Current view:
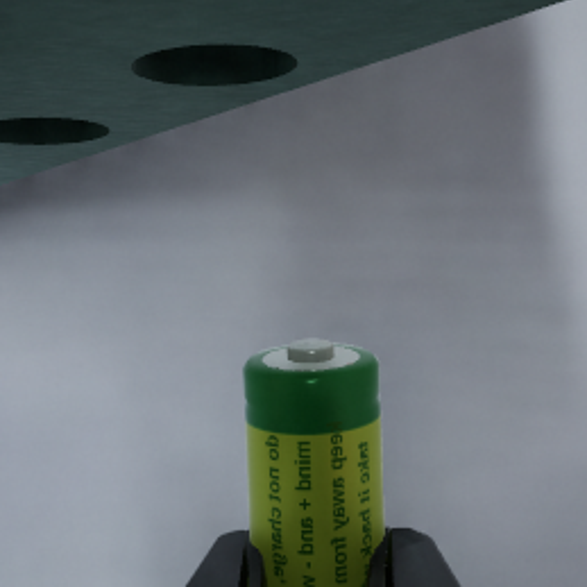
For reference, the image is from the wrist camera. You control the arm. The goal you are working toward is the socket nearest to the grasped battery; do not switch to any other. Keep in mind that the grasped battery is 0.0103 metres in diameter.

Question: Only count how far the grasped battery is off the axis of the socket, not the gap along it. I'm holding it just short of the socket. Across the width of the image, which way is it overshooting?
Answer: To the right.
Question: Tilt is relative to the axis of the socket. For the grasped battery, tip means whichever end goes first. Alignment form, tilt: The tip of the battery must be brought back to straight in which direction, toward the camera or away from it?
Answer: The tip must be brought back 15.2° away from the camera.
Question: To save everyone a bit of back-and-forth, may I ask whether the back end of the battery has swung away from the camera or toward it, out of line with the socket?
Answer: Away
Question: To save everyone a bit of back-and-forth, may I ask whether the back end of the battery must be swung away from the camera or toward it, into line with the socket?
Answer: Toward
